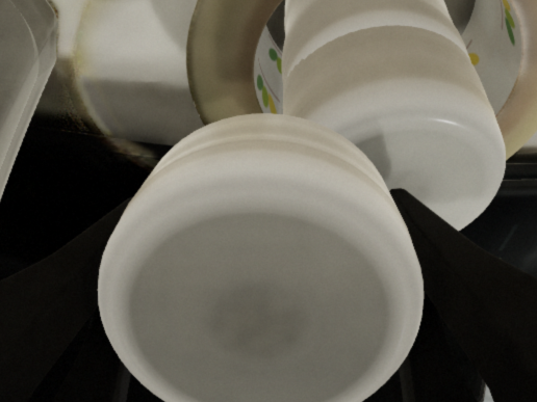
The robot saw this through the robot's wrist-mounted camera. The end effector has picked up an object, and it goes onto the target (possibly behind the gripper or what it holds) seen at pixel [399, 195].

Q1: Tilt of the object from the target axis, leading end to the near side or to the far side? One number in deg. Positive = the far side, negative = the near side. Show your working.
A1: If it were straight, the object would be seen about 54° from end-on
It's seen about 27° from end-on
Its rear end leans 54 - 27 = 27° to the near side, so its leading end points to the far side
Answer: 27

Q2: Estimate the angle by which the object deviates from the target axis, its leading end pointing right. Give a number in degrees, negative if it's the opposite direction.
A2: -3

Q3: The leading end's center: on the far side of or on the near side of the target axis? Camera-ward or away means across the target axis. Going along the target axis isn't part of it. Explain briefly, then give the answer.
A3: Leading end at (265, 238), target at (399, 195)
Gap along the axis ≈ 12.6 mm
Pushed straight on, it lands at (267, 193)
Its miss has a component of 13.1 px to the near side
Scale that way ≈ 2.87 px/mm
Offset = 13.1 / 2.87 = 4.6 mm
Answer: Near side

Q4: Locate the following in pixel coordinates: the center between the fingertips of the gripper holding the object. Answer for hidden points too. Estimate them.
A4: (265, 218)

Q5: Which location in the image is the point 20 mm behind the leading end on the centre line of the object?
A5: (261, 288)

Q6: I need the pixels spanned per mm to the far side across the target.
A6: 2.8

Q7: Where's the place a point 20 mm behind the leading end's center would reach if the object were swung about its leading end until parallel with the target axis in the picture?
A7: (260, 322)
